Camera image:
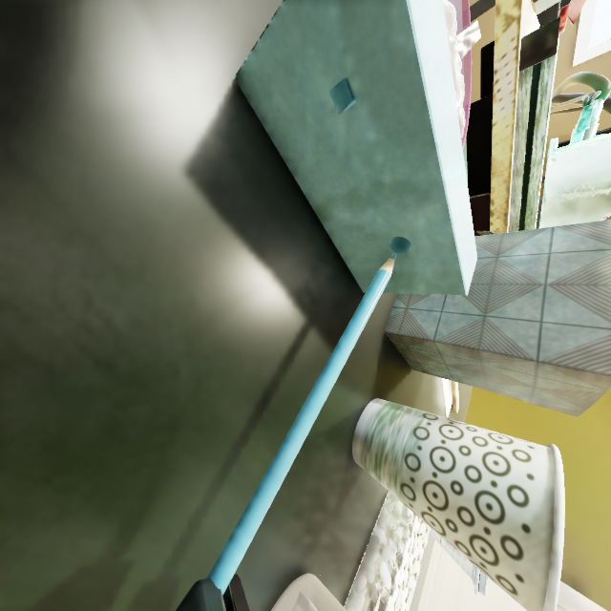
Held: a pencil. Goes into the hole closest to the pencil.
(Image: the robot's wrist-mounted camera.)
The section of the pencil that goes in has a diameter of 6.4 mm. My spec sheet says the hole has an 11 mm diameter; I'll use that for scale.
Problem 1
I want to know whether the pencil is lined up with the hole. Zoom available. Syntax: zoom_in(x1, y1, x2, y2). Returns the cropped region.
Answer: zoom_in(350, 220, 450, 320)
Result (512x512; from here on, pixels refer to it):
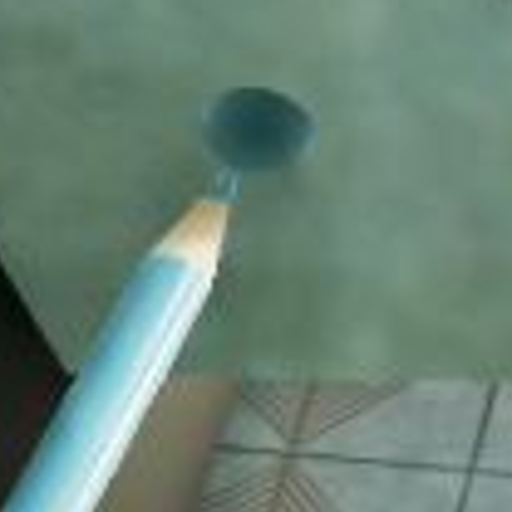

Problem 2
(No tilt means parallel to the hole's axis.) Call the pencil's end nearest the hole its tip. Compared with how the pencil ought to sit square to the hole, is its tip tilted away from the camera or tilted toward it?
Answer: Toward it

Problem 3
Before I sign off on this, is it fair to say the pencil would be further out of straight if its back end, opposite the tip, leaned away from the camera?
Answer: Yes

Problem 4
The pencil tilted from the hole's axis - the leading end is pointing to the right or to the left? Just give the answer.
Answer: Right

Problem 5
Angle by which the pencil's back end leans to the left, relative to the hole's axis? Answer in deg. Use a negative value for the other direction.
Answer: 2

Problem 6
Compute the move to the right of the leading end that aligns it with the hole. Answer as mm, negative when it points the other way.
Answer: 0

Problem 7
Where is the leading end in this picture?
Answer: (232, 171)

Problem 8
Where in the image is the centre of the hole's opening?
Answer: (255, 131)

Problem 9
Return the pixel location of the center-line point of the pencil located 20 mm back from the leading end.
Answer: (149, 322)

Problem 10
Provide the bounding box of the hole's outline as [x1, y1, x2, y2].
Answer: [201, 87, 313, 172]

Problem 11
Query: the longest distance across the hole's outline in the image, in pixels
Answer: 113 px

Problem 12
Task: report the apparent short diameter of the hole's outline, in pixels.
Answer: 82 px

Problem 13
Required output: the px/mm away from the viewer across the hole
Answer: 7.6

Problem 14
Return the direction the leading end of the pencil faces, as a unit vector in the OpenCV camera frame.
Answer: [0.52, -0.80, 0.30]

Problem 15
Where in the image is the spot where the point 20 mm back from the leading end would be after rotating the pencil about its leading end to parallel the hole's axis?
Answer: (161, 316)
